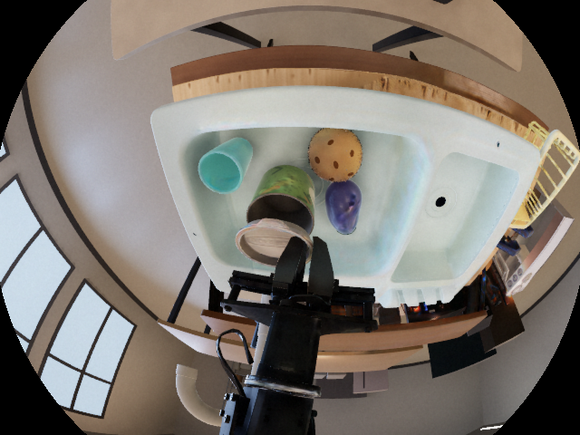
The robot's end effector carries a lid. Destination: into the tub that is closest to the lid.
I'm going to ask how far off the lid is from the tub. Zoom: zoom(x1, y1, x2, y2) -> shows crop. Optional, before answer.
zoom(210, 170, 350, 310)
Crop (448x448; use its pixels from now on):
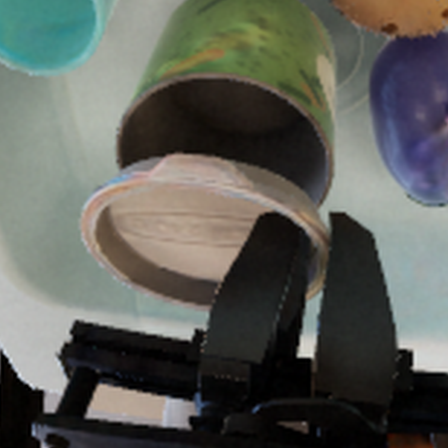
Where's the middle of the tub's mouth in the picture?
(222, 166)
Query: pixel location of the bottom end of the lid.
(211, 223)
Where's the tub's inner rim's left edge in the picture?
(120, 141)
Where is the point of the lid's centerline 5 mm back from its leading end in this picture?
(208, 239)
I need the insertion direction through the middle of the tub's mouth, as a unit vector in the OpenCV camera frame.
[0.12, -0.63, 0.77]
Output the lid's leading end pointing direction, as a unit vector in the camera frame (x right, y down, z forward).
[0.13, -0.75, 0.65]
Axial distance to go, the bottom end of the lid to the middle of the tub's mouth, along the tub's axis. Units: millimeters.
22.1 mm
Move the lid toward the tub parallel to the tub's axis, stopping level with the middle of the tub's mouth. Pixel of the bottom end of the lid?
(224, 167)
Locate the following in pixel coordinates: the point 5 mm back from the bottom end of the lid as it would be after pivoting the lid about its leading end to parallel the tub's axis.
(208, 237)
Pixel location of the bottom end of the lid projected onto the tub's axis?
(209, 222)
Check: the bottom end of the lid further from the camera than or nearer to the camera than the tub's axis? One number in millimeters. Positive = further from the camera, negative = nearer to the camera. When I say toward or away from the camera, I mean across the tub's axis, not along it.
+0.2
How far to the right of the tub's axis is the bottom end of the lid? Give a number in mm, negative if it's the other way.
+0.7
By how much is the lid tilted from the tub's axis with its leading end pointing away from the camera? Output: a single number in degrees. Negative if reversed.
-10
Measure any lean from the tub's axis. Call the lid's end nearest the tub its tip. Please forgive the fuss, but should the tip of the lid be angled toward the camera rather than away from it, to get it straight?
No
